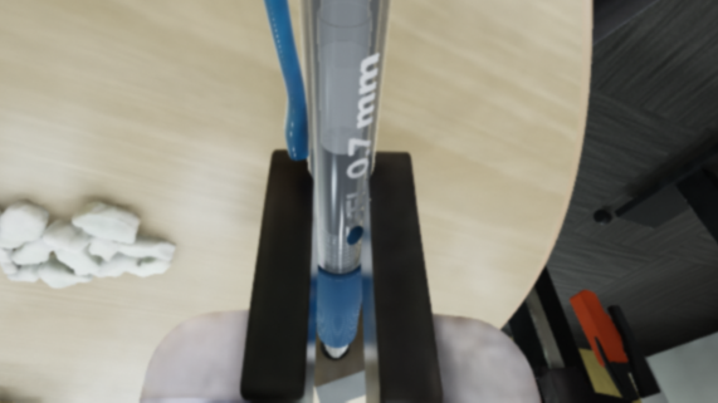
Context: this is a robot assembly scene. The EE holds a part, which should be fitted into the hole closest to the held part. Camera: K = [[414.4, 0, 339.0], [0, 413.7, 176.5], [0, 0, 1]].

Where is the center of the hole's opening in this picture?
(335, 344)

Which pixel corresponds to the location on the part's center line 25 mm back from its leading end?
(336, 318)

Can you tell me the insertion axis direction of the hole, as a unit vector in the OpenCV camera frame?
[0.05, 0.66, 0.75]

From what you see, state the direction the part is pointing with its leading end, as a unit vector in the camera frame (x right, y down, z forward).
[-0.01, 0.66, 0.75]

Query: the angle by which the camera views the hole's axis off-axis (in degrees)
20.0

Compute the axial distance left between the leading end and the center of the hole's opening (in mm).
2.6

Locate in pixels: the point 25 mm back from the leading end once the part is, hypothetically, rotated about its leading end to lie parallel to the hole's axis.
(330, 317)

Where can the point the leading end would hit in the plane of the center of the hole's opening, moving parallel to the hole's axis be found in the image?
(336, 354)

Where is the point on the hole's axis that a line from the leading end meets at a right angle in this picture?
(334, 341)

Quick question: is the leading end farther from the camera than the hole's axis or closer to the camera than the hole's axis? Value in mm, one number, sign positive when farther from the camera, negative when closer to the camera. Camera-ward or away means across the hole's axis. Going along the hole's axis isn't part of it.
-3.2

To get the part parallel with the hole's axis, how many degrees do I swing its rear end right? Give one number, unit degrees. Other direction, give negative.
-3.3

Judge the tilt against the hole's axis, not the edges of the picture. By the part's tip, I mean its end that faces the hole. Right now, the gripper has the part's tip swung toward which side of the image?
Left

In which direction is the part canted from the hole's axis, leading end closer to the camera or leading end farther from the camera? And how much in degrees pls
0.7° farther
